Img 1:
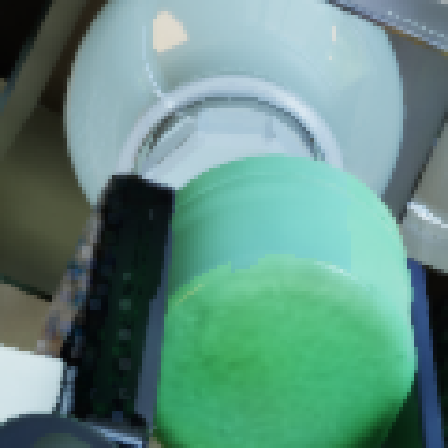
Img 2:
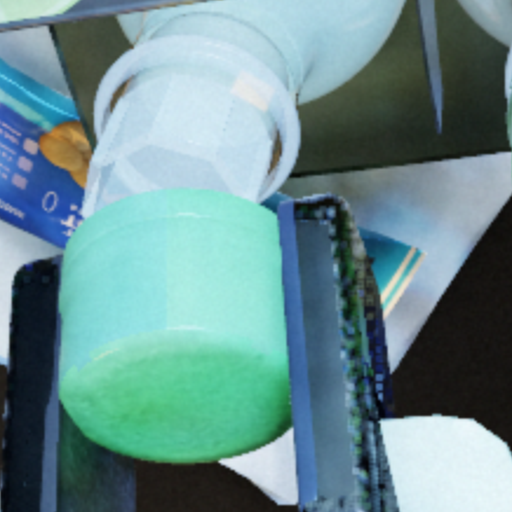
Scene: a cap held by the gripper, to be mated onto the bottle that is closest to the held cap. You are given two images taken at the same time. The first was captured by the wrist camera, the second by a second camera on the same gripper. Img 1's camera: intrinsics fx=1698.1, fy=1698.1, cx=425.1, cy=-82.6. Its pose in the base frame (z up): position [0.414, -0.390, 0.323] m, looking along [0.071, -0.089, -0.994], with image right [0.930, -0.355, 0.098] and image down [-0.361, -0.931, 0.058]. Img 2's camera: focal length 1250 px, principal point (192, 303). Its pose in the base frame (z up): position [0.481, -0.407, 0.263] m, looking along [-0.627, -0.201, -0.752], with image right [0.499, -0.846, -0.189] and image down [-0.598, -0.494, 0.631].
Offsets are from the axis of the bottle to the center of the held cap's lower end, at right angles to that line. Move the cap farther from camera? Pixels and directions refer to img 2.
Yes
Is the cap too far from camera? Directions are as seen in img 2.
No
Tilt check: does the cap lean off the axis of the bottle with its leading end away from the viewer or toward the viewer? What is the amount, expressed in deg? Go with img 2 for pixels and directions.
10.3° toward
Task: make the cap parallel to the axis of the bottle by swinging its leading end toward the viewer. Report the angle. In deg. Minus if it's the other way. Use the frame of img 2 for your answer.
-10.3
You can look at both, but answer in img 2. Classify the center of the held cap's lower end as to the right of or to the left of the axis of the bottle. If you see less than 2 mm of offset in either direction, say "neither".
right
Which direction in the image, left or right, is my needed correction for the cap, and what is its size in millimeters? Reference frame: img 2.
Left, 3.8 mm
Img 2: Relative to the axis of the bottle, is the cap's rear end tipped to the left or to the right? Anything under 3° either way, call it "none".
right
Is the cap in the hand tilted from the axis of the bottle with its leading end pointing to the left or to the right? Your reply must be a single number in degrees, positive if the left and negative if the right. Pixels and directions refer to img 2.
14.2
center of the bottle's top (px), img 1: (227, 227)
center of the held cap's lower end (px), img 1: (272, 271)
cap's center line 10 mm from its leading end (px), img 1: (274, 331)
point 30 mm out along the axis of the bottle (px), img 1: (221, 310)
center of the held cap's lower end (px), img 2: (183, 267)
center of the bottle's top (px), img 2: (166, 210)
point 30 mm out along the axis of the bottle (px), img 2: (103, 386)
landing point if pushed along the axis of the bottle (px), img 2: (204, 202)
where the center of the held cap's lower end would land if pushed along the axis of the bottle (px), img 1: (271, 240)
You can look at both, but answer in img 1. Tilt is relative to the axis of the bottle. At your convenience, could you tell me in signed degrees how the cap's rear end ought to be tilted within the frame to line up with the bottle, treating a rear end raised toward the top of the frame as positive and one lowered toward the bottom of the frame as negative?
+17.5°
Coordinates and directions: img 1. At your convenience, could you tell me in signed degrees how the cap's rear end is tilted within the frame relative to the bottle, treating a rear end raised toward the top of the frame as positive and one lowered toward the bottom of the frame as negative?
-17.5°
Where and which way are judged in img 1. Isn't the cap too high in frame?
No
